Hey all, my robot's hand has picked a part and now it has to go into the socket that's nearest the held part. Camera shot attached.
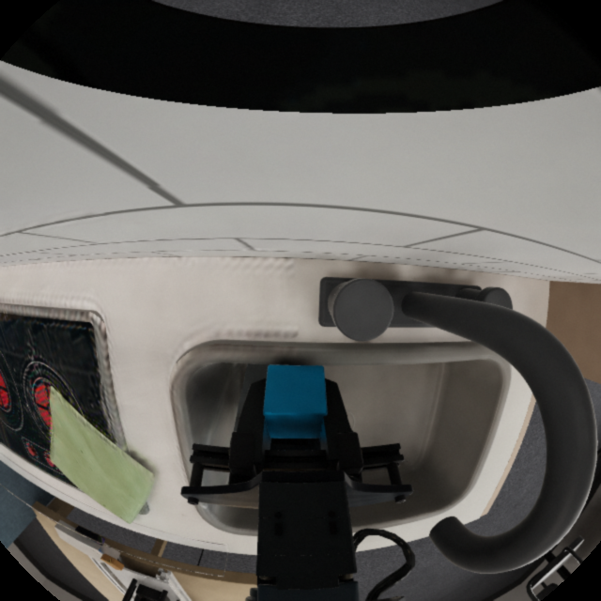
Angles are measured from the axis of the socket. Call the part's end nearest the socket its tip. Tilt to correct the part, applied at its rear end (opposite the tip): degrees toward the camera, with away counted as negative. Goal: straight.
-6°

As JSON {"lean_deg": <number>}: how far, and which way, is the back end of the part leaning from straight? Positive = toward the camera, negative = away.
{"lean_deg": 6}

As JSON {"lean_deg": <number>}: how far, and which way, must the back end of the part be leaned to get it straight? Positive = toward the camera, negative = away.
{"lean_deg": -6}

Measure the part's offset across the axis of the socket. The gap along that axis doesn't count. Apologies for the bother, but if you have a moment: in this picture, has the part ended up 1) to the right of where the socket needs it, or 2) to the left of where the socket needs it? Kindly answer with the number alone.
1

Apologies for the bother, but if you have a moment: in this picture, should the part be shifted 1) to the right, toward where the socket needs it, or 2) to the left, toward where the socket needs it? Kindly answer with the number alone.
2
